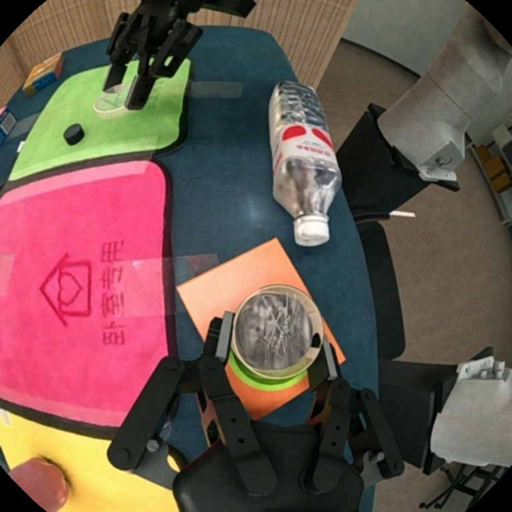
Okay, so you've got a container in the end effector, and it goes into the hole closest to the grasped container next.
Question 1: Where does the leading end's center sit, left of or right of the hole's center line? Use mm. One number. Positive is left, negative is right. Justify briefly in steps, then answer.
Leading end at (269, 331), hole at (274, 344)
Gap along the axis ≈ 4.7 mm
Pushed straight in, it lands at (268, 331)
Its miss has a component of 6.1 px left
Scale that way ≈ 1.34 px/mm
Offset = 6.1 / 1.34 = 4.6 mm
Answer: 4.6
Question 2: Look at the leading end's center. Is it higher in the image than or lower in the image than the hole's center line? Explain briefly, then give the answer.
Leading end at (269, 331), hole at (274, 344)
Gap along the axis ≈ 4.7 mm
Pushed straight in, it lands at (268, 331)
Its miss has a component of 13.6 px up in the image
Scale that way ≈ 1.35 px/mm
Offset = 13.6 / 1.35 = 10.1 mm
Answer: Higher
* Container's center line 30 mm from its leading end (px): (283, 332)
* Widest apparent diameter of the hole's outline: 83 px
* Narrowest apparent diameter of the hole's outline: 79 px
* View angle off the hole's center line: 16°
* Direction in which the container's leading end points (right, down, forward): [-0.21, 0.30, 0.93]
